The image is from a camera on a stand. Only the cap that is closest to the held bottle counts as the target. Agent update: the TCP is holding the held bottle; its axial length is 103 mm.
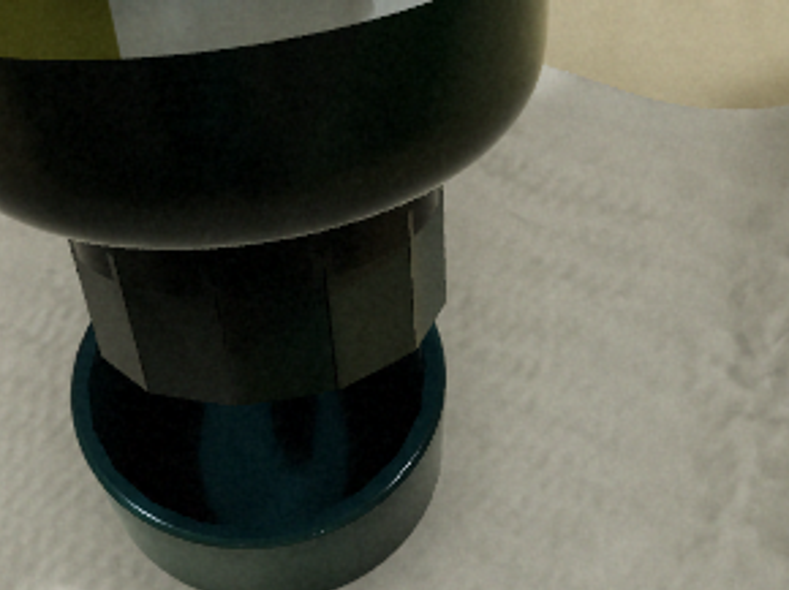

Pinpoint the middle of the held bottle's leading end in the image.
(270, 305)

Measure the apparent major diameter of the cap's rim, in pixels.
340

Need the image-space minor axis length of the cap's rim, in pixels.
289

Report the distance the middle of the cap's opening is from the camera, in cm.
11.6 cm

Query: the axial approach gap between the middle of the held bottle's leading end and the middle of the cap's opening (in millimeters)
8.8

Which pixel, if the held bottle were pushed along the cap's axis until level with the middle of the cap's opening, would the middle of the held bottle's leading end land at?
(281, 359)

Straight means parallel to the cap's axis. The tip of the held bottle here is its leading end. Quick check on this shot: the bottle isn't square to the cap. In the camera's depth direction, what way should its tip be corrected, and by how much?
Away from the camera, 25°

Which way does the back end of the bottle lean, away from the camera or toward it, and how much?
Away from the camera, 25 degrees.

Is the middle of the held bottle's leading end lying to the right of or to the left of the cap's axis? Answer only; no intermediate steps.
Right

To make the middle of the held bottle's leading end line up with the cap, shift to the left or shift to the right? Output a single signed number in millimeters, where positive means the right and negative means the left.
-2.8

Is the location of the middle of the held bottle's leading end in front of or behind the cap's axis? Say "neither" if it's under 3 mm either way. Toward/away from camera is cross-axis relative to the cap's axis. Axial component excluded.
neither
